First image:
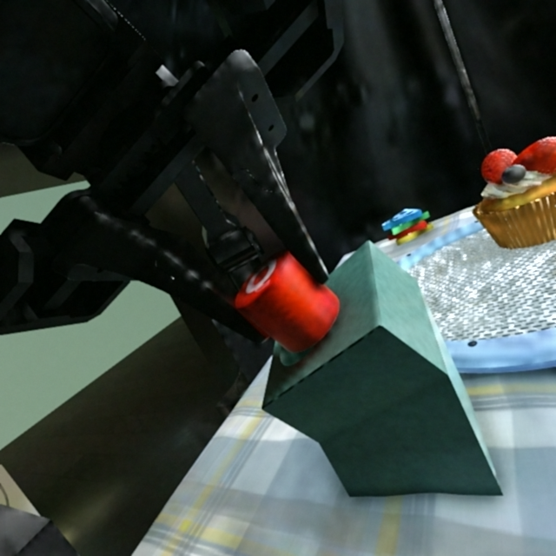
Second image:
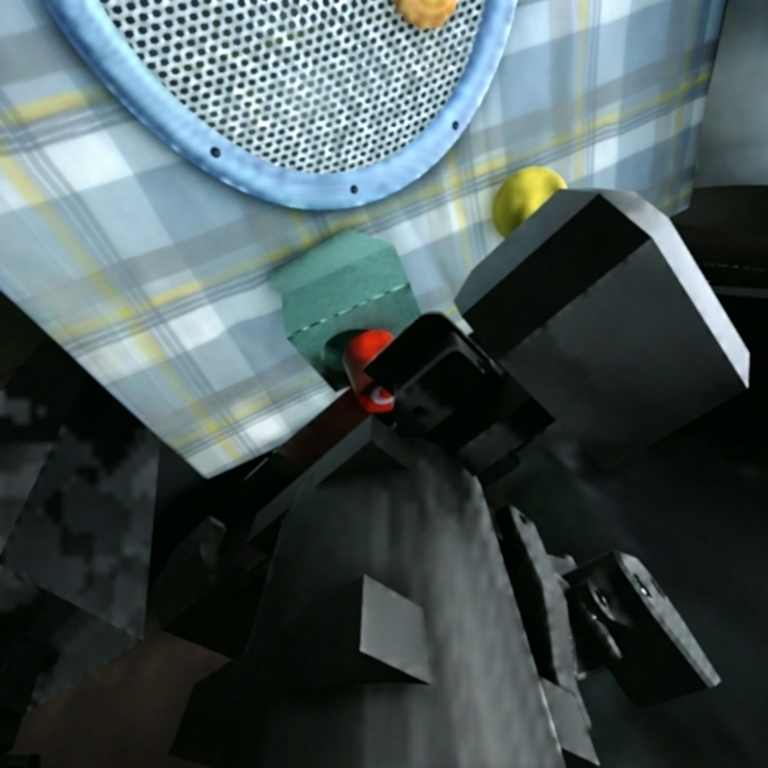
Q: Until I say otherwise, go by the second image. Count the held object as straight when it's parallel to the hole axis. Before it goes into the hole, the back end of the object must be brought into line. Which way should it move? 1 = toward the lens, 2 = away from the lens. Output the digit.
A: 2

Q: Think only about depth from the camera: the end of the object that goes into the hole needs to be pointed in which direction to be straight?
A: Toward the camera

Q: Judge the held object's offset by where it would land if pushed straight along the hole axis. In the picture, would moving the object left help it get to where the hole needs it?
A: Yes

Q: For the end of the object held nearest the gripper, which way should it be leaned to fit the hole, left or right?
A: left
